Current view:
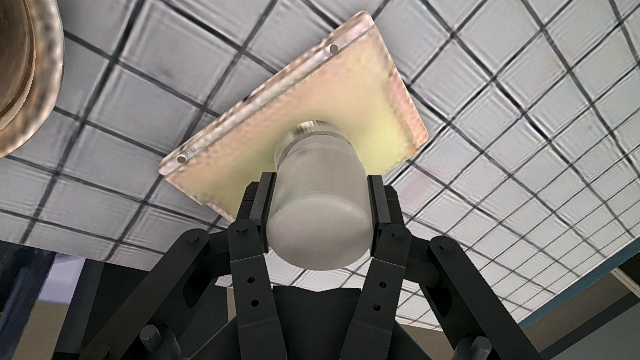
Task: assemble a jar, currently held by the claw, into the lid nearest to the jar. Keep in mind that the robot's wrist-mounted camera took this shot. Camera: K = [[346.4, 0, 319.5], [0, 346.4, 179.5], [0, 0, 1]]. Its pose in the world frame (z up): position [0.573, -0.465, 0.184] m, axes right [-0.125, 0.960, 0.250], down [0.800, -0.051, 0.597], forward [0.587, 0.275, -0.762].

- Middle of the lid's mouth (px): (317, 166)
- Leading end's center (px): (322, 167)
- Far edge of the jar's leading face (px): (333, 194)
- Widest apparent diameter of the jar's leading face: 74 px
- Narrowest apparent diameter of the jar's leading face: 60 px
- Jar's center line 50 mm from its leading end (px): (319, 232)
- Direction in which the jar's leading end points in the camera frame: [0.03, -0.61, 0.79]
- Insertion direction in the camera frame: [-0.25, -0.60, 0.76]
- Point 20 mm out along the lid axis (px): (326, 187)
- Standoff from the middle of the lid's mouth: 7.5 mm
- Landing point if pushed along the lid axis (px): (319, 159)
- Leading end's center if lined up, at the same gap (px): (320, 173)
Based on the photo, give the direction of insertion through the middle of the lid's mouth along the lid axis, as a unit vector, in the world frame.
[0.00, 0.00, -1.00]
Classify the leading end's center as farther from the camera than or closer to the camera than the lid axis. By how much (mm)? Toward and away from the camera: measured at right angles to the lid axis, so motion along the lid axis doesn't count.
Closer, 3.5 mm
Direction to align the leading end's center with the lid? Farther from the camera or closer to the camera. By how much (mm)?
Farther, 3.5 mm
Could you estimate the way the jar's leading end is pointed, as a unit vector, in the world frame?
[-0.03, 0.28, -0.96]
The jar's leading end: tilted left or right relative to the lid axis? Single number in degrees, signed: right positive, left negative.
15
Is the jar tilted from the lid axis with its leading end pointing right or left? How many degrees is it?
Right, 15°
